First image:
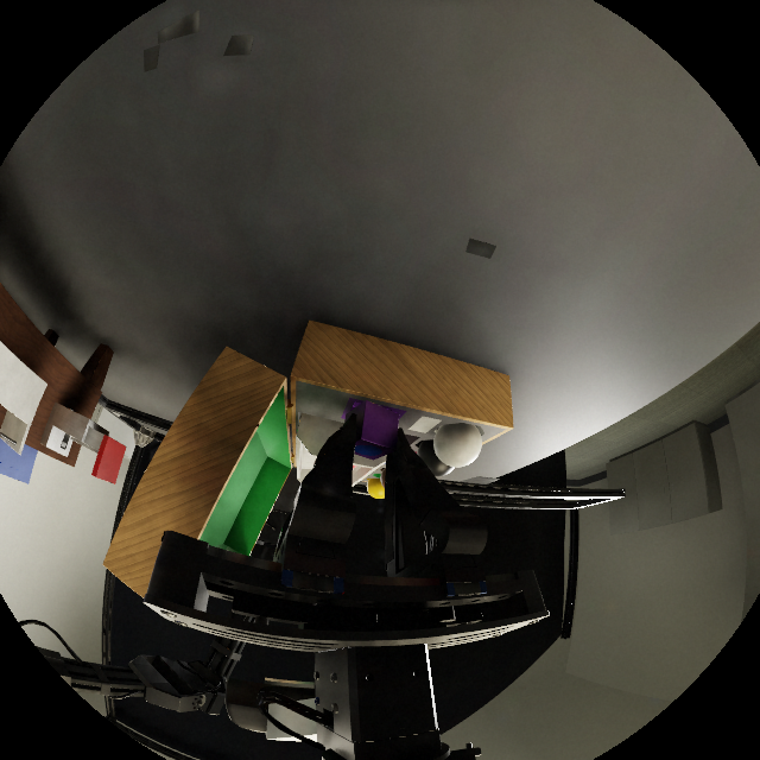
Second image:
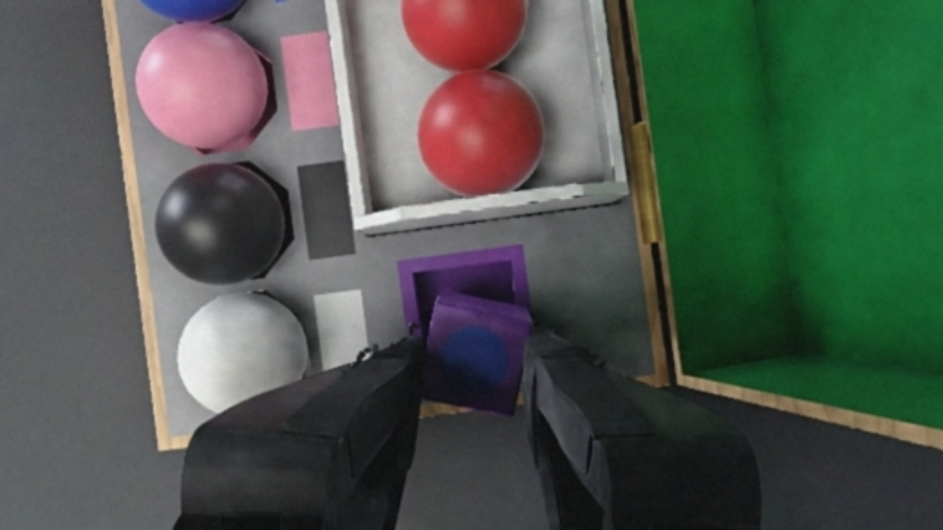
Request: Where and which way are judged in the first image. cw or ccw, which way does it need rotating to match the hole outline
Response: ccw
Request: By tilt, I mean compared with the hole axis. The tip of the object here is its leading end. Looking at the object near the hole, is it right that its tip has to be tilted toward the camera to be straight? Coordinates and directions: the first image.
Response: Yes
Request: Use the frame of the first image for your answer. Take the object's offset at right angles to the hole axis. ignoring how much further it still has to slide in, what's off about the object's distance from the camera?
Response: it's too close
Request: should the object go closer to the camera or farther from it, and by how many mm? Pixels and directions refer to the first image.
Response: farther from the camera, 6.6 mm
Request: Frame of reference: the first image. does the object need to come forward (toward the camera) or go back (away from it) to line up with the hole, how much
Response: back, 6.6 mm
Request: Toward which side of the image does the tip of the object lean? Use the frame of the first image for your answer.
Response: Left
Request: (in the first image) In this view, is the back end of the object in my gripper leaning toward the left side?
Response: No
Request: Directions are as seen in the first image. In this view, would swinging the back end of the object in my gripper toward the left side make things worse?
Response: No
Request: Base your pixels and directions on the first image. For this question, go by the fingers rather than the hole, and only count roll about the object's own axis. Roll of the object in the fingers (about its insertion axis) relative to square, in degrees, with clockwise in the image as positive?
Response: 11°
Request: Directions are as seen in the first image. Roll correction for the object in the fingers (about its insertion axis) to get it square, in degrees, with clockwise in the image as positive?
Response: -11°
